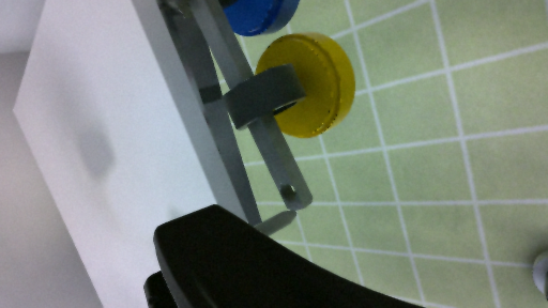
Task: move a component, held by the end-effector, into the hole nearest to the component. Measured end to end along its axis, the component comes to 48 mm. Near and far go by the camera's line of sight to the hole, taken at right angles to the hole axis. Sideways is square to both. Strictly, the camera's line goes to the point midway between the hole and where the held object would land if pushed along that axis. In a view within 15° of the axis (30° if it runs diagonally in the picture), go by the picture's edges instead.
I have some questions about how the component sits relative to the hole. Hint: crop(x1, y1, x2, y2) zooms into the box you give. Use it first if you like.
crop(220, 130, 330, 240)
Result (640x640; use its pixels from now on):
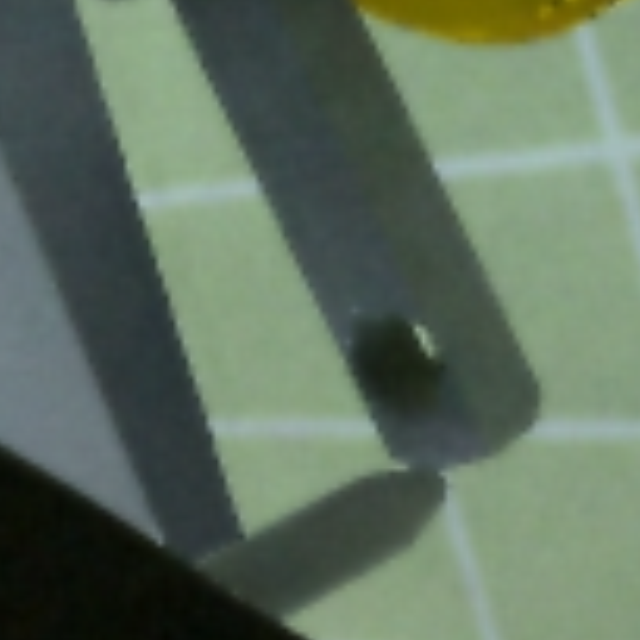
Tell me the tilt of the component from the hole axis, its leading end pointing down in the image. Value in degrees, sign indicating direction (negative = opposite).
6
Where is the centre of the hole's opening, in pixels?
[394, 364]
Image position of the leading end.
[438, 482]
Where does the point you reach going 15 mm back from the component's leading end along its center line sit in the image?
[267, 576]
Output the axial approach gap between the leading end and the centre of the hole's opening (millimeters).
2.8 mm
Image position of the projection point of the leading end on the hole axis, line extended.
[367, 381]
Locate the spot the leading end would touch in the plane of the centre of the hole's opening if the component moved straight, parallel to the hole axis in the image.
[464, 463]
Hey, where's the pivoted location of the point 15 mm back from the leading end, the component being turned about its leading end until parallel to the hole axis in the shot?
[286, 596]
